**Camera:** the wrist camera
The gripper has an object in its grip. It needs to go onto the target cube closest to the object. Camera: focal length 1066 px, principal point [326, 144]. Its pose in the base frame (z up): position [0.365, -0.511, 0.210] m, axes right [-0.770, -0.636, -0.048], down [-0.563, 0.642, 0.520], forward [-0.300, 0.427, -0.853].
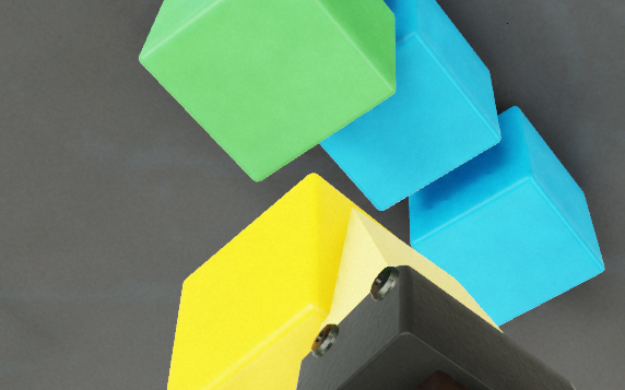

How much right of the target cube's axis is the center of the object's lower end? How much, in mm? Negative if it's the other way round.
-13.2
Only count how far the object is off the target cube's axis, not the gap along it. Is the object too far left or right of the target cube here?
left
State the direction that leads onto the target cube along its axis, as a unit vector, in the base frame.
[0.00, 0.00, -1.00]
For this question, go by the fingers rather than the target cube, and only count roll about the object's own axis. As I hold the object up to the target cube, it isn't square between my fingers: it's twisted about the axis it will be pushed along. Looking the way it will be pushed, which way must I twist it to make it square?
Counterclockwise
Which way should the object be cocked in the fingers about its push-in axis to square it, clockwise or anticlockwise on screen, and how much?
anticlockwise, 7°
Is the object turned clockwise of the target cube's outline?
No.
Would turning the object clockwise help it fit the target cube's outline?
Yes.
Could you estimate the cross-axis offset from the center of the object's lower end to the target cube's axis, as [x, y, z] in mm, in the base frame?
[-10.2, -8.4, 0.0]
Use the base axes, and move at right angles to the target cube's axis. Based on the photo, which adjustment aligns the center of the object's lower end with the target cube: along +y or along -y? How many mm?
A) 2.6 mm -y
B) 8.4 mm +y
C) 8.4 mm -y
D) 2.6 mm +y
C
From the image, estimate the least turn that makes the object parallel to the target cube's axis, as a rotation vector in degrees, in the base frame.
[-1, 4, 0]
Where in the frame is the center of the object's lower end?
[315, 278]
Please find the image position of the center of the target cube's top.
[396, 127]
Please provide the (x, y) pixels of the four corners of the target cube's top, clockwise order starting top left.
[288, 112], [415, 28], [504, 142], [379, 215]
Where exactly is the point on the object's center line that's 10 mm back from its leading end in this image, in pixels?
[315, 321]
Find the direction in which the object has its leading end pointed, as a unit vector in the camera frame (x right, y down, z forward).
[-0.01, -0.55, 0.84]
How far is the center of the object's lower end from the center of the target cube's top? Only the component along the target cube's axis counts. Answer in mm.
47.7 mm
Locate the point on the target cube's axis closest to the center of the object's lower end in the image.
[399, 280]
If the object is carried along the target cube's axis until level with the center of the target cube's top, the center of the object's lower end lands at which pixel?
[329, 125]
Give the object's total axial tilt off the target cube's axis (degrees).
4
